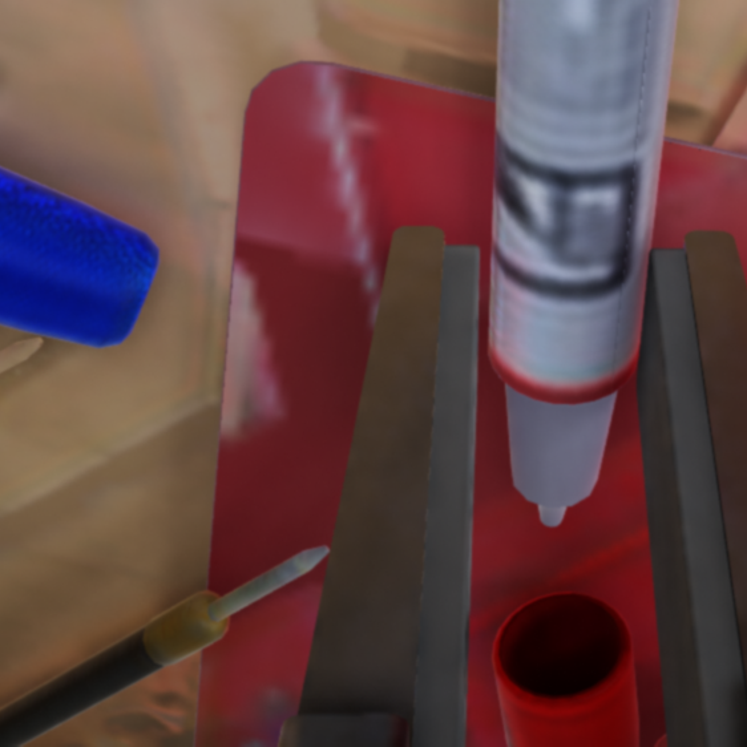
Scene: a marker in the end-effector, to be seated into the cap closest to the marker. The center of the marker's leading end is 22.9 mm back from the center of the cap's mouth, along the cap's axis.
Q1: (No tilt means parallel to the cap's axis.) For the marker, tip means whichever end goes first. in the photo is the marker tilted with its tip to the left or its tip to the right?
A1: left
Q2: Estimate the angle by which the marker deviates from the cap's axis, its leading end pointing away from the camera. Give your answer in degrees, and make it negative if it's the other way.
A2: 6
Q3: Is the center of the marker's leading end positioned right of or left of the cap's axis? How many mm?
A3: right, 0.4 mm
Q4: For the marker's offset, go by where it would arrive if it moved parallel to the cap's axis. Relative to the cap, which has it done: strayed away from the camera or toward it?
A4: toward
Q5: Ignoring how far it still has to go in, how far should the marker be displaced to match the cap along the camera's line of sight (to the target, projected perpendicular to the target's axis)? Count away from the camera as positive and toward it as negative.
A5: +3.0 mm
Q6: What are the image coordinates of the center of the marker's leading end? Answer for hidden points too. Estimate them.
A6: (551, 517)
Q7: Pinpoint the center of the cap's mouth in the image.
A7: (561, 644)
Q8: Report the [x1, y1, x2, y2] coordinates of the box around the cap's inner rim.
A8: [502, 597, 621, 695]
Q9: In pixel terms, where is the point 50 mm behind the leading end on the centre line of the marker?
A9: (585, 134)
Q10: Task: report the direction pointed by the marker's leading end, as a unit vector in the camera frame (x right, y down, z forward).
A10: [-0.09, 0.83, 0.55]
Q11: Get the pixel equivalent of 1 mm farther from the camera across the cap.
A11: 7.1
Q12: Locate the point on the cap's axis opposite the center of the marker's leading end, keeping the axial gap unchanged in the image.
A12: (545, 497)
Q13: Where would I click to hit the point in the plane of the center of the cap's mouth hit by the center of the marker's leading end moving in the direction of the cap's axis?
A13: (567, 665)
